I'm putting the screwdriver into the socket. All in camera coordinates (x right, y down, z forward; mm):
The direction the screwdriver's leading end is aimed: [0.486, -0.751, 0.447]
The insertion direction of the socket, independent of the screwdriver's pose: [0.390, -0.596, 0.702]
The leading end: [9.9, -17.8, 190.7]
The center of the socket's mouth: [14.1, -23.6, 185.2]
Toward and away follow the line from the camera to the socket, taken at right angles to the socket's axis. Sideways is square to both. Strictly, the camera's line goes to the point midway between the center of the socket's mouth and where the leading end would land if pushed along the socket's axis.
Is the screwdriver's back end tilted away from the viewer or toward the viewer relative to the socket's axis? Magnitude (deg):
18° away

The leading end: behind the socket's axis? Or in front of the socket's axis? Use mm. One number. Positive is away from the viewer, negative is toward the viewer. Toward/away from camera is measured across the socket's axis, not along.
+8.9

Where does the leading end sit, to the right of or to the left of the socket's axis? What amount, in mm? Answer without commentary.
0.2 mm left
